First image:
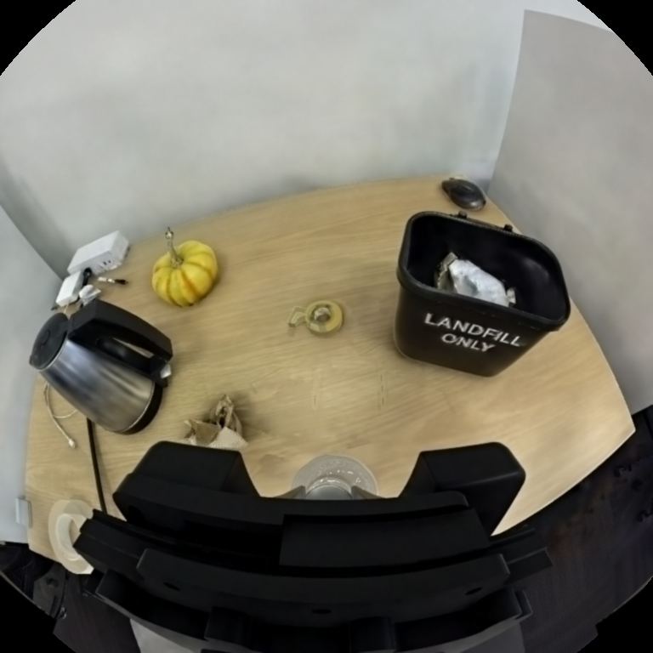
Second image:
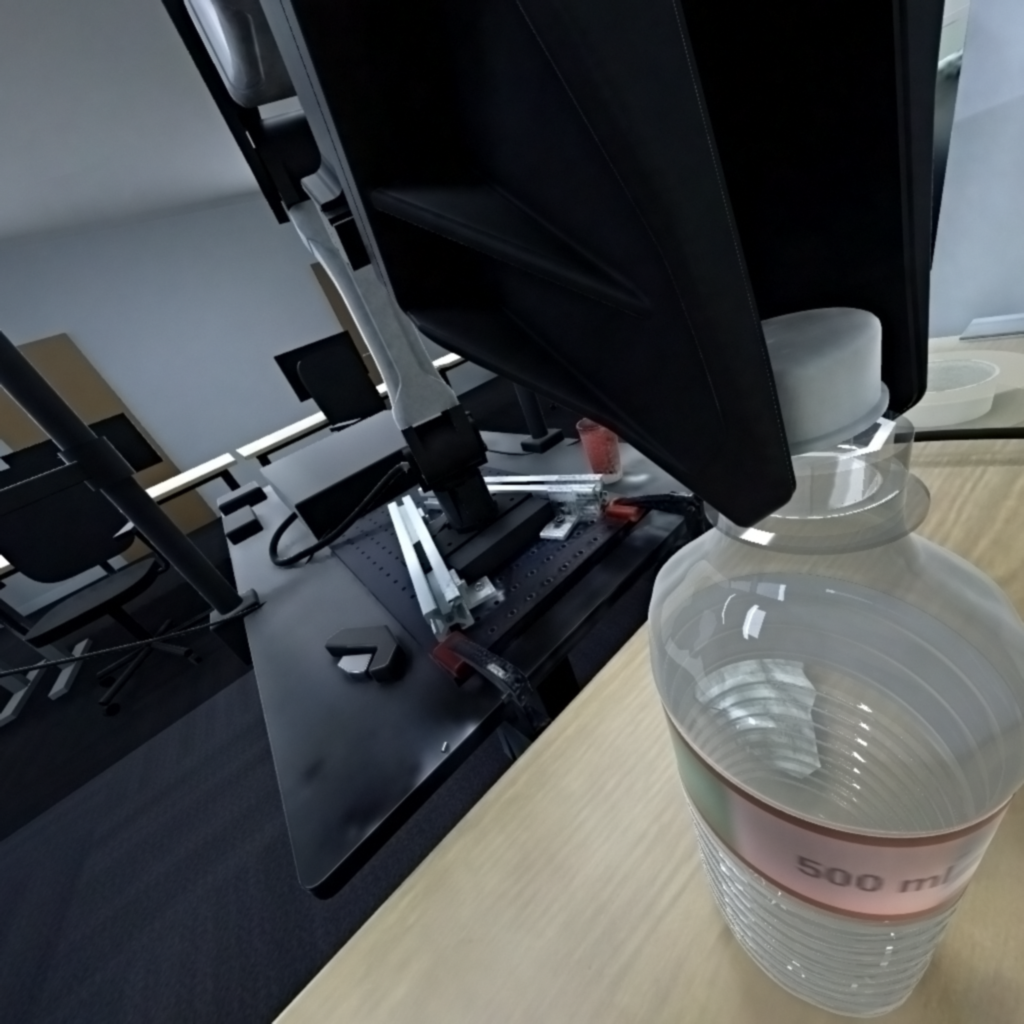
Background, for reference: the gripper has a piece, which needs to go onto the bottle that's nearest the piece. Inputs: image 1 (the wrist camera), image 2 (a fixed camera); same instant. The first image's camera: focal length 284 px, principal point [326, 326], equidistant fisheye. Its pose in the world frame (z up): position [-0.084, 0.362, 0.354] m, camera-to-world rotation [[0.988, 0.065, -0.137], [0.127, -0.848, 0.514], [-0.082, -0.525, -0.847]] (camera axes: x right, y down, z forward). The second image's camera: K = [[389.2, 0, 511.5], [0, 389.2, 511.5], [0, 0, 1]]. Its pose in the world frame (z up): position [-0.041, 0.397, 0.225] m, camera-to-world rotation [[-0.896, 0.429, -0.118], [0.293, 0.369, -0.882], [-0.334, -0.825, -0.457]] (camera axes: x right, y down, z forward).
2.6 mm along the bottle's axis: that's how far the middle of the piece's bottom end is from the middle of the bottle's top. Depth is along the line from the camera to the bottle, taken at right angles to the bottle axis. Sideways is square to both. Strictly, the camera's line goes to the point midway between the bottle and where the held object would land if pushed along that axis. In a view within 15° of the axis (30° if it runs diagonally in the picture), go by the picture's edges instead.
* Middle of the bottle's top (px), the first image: [328, 499]
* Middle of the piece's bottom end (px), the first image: [328, 509]
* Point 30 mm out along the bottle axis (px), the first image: [323, 503]
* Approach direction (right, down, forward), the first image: [0.08, 0.53, 0.85]
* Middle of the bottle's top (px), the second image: [801, 434]
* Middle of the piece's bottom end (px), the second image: [769, 415]
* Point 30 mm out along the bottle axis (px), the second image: [803, 213]
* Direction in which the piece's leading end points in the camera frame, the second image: [0.40, 0.79, 0.47]
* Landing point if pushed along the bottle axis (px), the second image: [770, 429]
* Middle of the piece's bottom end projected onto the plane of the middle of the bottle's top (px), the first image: [328, 508]

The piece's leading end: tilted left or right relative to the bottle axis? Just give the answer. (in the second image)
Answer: Right

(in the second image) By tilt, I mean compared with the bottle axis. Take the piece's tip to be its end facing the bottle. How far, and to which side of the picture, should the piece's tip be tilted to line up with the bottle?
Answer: 3° to the left

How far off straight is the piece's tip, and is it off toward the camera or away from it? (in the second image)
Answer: 4°, away from the camera

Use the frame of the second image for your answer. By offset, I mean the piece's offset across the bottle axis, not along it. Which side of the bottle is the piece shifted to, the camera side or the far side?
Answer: The far side, 3 mm.

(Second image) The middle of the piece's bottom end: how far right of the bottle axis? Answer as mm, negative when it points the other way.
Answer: -4

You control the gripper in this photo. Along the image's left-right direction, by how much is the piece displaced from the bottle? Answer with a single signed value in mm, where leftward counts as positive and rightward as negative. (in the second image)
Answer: +4 mm

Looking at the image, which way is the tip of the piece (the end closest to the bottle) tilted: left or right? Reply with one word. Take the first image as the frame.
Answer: left
